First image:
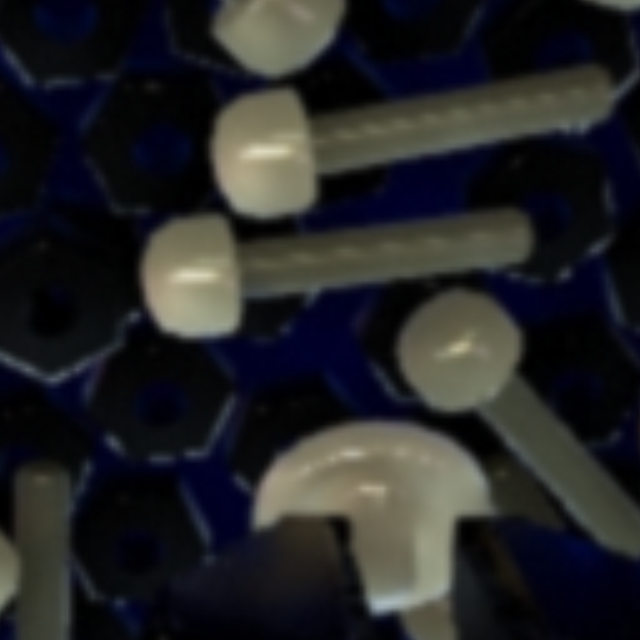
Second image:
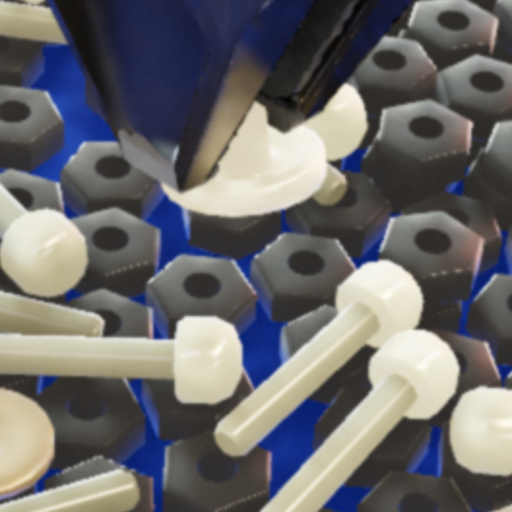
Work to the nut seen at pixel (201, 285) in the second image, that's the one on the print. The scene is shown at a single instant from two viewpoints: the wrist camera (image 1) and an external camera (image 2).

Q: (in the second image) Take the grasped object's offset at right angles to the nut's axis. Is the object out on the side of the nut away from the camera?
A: No
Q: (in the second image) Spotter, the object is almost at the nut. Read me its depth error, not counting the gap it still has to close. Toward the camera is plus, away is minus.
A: +4.7 mm
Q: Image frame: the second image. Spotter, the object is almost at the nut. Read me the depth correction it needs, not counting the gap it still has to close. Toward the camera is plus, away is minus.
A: -4.7 mm
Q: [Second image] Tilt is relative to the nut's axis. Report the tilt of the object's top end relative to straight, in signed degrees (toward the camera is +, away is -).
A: -11.4°
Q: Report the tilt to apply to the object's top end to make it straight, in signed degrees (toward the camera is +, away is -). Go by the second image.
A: +11.4°
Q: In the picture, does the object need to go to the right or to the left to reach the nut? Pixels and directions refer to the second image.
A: It needs to go to the left.
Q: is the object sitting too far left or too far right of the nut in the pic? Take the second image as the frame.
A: too far right
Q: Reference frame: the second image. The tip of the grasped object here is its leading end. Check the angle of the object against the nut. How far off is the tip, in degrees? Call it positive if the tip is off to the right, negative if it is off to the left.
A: +8.1°
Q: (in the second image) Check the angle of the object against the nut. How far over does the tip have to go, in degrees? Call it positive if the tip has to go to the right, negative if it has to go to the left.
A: -8.1°
